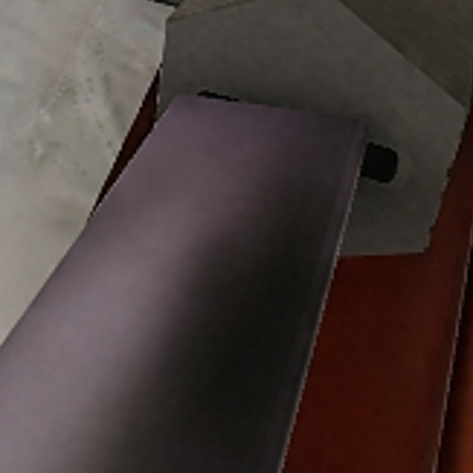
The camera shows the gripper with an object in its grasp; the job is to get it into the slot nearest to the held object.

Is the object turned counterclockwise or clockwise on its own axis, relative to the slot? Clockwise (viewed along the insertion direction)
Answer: counterclockwise
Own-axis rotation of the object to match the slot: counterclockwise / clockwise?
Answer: clockwise
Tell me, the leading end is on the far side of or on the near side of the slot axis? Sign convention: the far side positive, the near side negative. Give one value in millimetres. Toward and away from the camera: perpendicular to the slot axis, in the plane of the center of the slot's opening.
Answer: -1
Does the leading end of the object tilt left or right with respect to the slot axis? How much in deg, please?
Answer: 1.4 degrees left
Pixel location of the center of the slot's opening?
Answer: (291, 135)
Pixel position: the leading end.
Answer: (266, 118)
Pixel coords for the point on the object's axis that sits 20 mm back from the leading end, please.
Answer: (202, 251)
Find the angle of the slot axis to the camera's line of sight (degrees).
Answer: 35.4
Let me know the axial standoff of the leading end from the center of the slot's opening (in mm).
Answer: 1
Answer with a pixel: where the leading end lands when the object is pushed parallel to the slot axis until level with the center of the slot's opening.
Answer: (270, 111)
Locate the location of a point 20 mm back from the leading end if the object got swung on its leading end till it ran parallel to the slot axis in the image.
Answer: (197, 245)
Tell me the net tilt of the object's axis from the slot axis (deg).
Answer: 1.6
